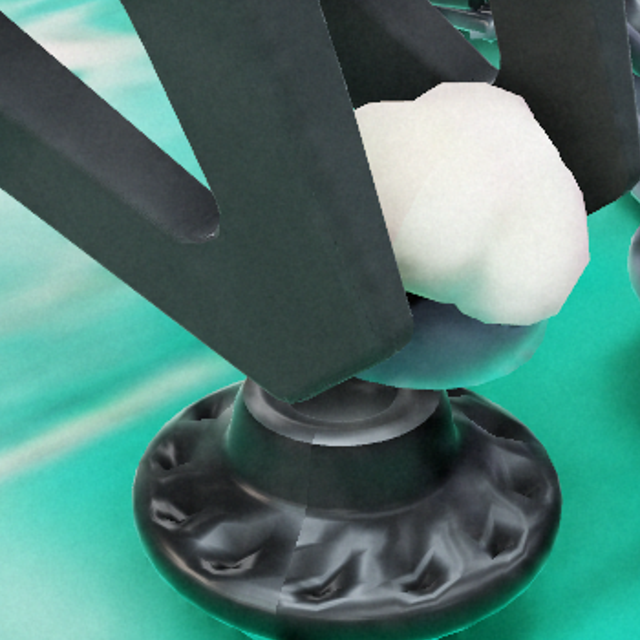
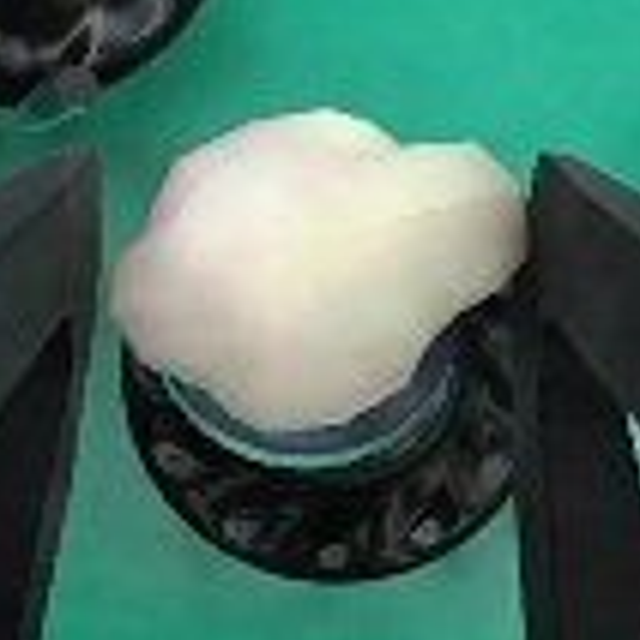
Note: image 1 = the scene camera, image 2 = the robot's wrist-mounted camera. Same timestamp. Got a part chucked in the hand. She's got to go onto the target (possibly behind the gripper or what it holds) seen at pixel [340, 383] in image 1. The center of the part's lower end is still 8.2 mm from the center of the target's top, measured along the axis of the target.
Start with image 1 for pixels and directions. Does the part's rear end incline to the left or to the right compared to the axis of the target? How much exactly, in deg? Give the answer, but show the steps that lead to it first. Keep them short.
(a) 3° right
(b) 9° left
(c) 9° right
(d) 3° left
Leading end at (401,299)
10 mm back along its center line: (423,203)
If it were straight, that would be at (404,197)
The difference has a component of 19.1 px to the right
At about 12.26 px/mm, that's 19.1 / 12.26 = 1.6 mm
Its rear end leans asin(1.6 / 10) = 9° that way, so its leading end points to the left
Final answer: c

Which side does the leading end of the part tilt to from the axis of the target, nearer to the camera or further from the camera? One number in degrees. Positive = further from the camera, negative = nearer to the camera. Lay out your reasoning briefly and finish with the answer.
Leading end at (401,299)
10 mm back along its center line: (423,203)
If it were straight, that would be at (404,197)
The difference has a component of 5.1 px nearer to the camera
At about 5.31 px/mm, that's 5.1 / 5.31 = 1.0 mm
Its rear end leans asin(1.0 / 10) = 6° that way, so its leading end points further from the camera
Final answer: 6

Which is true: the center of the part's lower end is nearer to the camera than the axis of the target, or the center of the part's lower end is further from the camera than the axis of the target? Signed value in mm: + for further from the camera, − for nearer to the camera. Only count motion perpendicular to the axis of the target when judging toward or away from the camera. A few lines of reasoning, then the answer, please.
Leading end at (401,299), target at (340,383)
Gap along the axis ≈ 8.2 mm
Pushed straight on, it lands at (398,376)
Its miss has a component of 8.0 px further from the camera
Scale that way ≈ 5.94 px/mm
Offset = 8.0 / 5.94 = 1.3 mm
Final answer: 1.3
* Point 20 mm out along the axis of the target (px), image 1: (341,186)
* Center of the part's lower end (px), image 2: (303,315)
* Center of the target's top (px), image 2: (346,364)
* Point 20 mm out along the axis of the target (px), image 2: (364,354)
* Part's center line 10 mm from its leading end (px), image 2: (308,281)
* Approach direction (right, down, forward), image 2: [-0.04, 0.11, 0.99]
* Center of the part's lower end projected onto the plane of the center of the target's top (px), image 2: (300,322)

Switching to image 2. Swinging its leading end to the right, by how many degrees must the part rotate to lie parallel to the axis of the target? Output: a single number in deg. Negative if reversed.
0

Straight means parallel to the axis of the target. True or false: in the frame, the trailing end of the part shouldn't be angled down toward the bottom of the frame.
False

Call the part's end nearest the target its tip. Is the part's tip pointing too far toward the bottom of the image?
Yes
